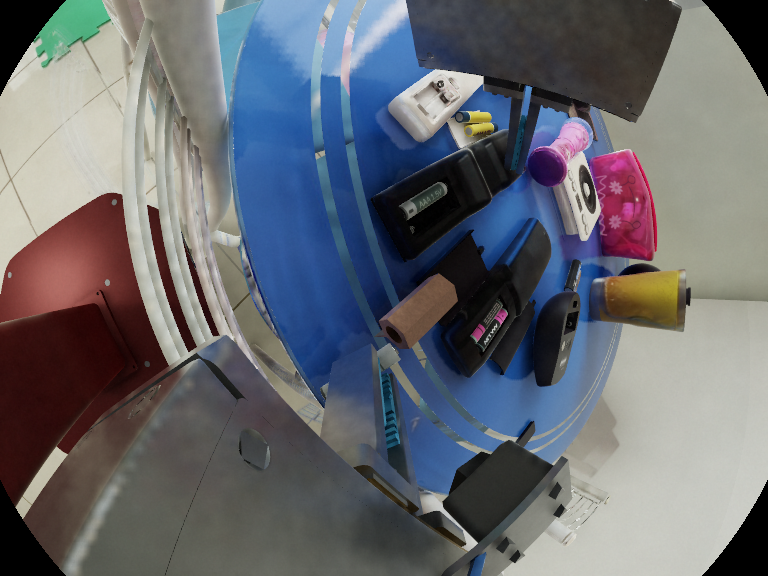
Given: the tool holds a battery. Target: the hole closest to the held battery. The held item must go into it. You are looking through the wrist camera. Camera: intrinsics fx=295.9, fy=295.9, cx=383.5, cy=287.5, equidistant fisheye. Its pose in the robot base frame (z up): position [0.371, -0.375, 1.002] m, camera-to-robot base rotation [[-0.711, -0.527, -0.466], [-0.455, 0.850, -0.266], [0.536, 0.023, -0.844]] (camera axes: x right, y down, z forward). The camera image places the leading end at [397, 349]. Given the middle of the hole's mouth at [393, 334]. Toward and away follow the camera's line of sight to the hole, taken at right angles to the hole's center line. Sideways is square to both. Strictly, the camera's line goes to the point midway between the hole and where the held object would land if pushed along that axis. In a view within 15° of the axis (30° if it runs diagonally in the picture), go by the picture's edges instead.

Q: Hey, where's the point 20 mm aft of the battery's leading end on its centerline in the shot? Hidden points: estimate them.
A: [364, 371]
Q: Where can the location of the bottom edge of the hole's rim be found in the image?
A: [401, 343]
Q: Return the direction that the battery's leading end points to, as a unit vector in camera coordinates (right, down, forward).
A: [0.83, -0.55, 0.09]
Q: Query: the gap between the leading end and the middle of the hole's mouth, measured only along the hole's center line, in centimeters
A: 0.59
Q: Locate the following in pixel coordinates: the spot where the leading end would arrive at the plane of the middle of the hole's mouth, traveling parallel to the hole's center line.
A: [405, 342]
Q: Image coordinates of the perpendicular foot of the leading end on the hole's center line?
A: [385, 342]
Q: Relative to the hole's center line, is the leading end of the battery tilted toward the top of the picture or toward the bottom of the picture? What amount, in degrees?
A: 9° down
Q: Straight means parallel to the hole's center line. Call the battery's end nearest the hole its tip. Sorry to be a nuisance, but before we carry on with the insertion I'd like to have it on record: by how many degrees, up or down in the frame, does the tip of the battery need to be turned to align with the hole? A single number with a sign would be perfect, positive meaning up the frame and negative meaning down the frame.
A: +9°
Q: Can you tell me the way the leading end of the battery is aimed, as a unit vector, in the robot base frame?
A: [-0.34, -0.87, 0.36]
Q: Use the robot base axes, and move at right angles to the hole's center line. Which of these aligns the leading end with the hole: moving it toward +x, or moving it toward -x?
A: +x
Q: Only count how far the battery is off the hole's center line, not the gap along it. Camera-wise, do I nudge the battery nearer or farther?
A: farther
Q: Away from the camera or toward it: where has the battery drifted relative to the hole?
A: Toward it
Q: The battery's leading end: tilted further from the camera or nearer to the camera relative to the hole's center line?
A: Nearer
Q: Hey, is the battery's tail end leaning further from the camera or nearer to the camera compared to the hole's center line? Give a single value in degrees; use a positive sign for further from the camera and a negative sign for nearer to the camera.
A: 19
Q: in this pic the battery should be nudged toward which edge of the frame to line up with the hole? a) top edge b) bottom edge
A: a
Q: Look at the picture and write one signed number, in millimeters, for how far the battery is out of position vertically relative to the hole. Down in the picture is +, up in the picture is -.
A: +6.9 mm
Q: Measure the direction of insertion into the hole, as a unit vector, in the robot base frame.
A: [-0.40, -0.92, 0.00]
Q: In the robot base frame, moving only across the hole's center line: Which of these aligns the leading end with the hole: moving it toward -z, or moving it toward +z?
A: -z
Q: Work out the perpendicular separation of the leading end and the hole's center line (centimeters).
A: 0.82
